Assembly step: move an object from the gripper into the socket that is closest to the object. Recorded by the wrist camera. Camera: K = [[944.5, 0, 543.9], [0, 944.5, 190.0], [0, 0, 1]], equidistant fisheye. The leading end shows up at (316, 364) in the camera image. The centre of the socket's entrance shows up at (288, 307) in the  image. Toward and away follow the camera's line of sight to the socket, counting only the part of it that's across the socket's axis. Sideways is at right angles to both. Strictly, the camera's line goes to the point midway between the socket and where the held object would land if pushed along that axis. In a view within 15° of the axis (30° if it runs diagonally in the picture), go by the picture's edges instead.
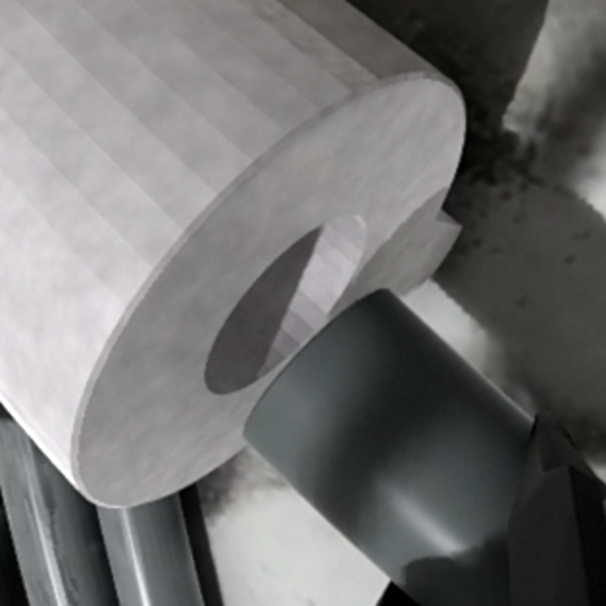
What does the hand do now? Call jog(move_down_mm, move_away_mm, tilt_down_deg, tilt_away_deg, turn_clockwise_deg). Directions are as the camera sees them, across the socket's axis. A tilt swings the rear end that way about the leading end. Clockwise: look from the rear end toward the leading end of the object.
jog(-3.7, -4.7, -2, -5, 0)
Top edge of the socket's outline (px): (365, 222)
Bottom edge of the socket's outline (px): (212, 393)
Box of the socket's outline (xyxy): [204, 215, 366, 394]
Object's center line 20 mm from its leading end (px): (410, 453)
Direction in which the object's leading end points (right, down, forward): [-0.75, -0.65, 0.13]
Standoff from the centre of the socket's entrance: 7.9 mm
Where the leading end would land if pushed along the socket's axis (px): (280, 331)
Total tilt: 6 degrees
